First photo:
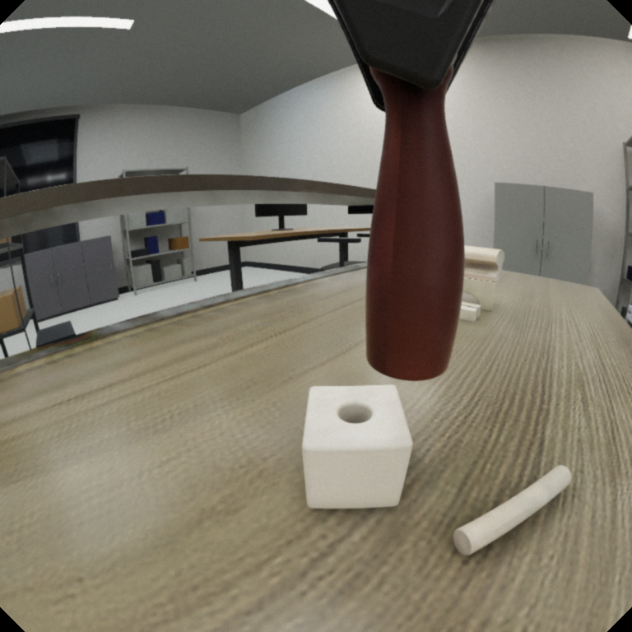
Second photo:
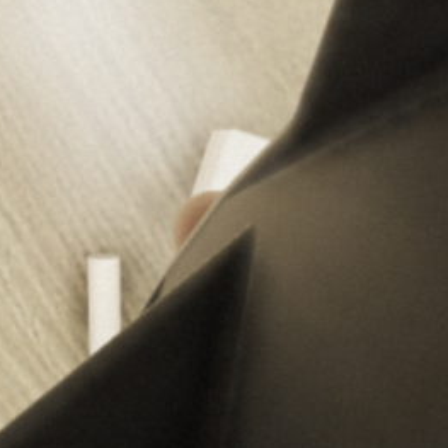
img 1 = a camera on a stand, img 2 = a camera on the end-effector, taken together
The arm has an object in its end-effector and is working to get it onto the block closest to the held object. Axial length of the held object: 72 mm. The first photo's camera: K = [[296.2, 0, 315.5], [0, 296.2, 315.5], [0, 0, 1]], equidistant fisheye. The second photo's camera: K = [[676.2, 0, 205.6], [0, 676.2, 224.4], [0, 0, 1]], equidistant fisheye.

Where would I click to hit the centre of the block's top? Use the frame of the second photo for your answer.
(269, 202)
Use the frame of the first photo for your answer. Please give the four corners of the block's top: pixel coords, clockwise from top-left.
(309, 384), (395, 383), (416, 443), (300, 446)
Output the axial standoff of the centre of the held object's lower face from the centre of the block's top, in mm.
24.3 mm
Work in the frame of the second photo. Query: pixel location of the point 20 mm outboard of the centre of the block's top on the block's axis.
(291, 210)
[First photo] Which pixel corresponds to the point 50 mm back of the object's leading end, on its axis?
(415, 108)
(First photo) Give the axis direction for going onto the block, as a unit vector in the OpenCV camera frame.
[0.03, 0.95, 0.32]
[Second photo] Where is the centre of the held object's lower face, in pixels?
(213, 231)
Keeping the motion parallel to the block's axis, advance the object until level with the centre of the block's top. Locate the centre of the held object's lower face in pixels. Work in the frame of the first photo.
(395, 447)
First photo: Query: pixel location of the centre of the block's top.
(355, 411)
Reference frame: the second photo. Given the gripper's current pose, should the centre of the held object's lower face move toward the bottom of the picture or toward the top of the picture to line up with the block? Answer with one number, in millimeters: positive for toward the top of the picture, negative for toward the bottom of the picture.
3.6
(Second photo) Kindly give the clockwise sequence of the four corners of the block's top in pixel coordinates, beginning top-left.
(231, 126), (342, 165), (306, 274), (194, 240)
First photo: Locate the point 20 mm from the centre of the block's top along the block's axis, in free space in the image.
(358, 348)
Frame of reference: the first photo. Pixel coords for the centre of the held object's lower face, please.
(407, 361)
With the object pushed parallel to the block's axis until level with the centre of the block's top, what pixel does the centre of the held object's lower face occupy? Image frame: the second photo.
(197, 218)
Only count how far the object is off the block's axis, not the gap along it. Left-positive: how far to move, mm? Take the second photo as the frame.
-17.9 mm
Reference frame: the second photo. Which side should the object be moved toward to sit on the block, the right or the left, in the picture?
right
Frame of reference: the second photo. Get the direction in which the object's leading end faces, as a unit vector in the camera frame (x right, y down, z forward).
[-0.14, -0.14, 0.98]
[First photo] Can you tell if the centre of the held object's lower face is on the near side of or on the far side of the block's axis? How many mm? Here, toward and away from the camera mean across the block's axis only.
Near side, 14.1 mm
